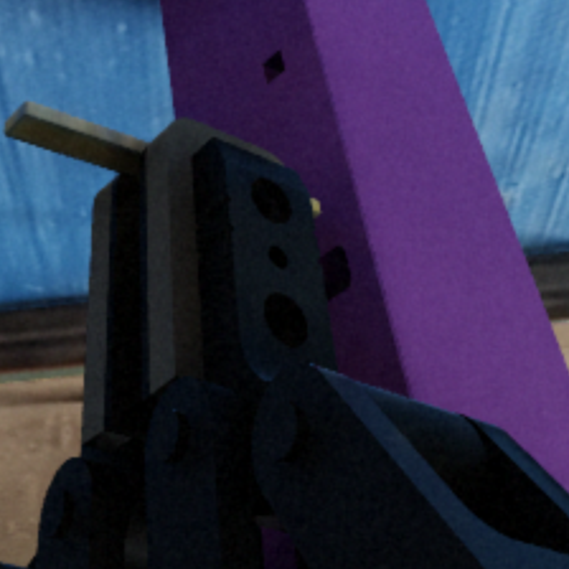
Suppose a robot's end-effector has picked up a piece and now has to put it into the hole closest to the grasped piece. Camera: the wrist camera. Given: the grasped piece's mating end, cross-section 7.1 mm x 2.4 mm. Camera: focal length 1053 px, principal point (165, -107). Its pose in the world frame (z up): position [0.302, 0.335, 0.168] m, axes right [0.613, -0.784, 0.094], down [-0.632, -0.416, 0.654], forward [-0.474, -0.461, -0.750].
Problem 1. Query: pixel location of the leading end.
(311, 217)
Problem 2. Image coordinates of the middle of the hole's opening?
(321, 280)
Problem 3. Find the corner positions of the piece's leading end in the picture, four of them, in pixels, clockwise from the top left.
(295, 217), (325, 201), (326, 216), (296, 232)
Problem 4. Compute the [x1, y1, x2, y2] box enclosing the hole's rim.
[291, 241, 353, 319]
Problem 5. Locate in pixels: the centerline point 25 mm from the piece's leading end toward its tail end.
(177, 172)
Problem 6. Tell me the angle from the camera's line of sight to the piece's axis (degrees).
52.2
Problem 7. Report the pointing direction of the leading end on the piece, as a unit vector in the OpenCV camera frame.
[0.83, 0.38, 0.41]
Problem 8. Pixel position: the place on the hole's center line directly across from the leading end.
(313, 278)
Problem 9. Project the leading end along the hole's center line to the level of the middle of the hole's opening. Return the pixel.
(318, 220)
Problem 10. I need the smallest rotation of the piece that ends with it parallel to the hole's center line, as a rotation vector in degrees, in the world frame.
[1, 0, -4]
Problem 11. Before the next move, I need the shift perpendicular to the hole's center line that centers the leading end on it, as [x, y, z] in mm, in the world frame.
[-2.2, 0.0, 9.0]
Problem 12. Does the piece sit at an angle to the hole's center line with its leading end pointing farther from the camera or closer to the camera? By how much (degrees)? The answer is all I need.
3.6° closer
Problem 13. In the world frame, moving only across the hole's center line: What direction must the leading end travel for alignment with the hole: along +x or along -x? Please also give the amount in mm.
2 mm -x
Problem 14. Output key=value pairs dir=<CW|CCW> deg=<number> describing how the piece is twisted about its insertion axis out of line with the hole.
dir=CW deg=9.5
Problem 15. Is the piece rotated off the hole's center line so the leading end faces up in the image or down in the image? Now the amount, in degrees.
1.8° up
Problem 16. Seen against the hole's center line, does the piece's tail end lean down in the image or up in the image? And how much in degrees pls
1.8° down
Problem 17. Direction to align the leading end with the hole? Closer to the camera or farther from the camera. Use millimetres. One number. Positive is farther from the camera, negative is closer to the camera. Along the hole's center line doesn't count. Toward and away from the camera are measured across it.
-4
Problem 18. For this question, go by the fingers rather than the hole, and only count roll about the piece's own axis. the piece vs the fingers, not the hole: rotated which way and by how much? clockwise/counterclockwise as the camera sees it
clockwise, 8.2°
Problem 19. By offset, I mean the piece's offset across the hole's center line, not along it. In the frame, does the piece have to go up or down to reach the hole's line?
It has to go down in the frame.
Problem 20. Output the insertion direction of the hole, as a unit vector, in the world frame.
[0.00, -1.00, 0.00]
